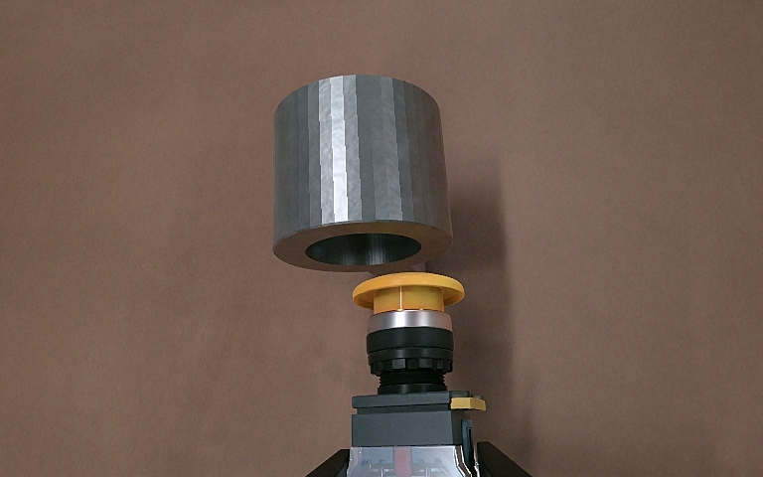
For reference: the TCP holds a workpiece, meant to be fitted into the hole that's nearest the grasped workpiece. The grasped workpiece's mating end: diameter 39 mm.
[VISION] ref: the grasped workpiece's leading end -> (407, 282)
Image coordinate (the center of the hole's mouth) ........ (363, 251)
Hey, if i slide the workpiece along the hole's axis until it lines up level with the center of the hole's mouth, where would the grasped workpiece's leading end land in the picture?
(405, 248)
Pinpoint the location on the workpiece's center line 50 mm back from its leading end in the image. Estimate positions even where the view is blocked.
(414, 433)
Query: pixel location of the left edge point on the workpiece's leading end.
(361, 284)
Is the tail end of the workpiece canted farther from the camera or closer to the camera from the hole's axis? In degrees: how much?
Closer, 3.9°
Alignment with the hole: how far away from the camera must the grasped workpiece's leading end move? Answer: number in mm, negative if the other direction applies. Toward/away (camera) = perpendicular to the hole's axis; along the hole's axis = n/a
0.3
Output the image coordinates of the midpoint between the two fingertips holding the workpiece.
(421, 454)
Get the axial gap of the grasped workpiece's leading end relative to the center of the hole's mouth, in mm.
12.7 mm
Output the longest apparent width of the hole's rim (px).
116 px
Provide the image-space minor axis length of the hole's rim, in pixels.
32 px
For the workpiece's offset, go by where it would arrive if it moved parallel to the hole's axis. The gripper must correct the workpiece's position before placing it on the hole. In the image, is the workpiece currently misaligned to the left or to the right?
To the right
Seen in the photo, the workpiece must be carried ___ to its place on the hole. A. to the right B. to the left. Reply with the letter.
B
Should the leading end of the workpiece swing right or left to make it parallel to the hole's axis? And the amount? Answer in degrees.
Left, 1.6°
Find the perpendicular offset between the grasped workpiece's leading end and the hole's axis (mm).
15.1 mm
